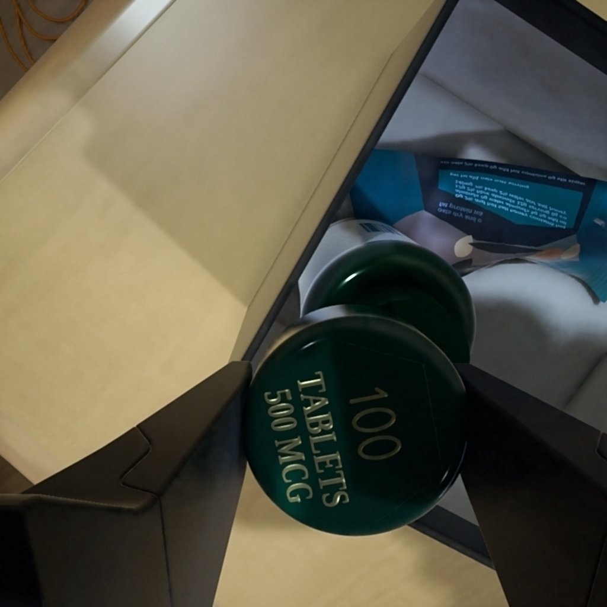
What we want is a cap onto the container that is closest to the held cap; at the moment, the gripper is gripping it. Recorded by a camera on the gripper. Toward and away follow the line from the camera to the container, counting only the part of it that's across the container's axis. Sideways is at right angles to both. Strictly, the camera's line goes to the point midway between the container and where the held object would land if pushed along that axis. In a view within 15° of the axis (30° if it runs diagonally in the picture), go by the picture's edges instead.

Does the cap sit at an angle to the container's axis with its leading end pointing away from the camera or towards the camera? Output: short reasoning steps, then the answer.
If it were straight, the cap would be seen about 25° from end-on
It's seen about 19° from end-on
Its back end leans 25 - 19 = 6° towards the camera, so its leading end points away from the camera
=> Away
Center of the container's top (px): x=405, y=361
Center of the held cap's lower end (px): x=349, y=399
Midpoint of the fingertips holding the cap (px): x=343, y=386
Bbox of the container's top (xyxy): [341, 299, 470, 420]
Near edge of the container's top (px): x=383, y=303
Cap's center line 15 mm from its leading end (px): x=355, y=427
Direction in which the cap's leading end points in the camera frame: [0.01, -0.14, 0.99]
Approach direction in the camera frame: [-0.01, -0.25, 0.97]
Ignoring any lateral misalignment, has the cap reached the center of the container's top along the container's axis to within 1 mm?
No
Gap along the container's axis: 21.1 mm
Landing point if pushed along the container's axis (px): x=341, y=363
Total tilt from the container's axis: 6°
